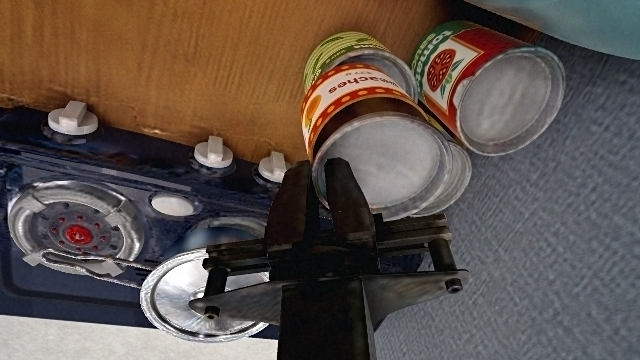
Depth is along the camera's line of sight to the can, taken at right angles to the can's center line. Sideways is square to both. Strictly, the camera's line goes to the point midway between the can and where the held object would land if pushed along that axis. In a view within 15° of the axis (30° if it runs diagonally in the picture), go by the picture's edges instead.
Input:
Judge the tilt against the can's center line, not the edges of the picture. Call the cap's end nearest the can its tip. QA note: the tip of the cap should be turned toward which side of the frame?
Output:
Left

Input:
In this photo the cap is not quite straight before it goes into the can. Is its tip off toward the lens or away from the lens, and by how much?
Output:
Toward the lens, 5°

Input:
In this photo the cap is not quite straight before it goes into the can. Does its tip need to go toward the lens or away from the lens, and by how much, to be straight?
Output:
Away from the lens, 5°
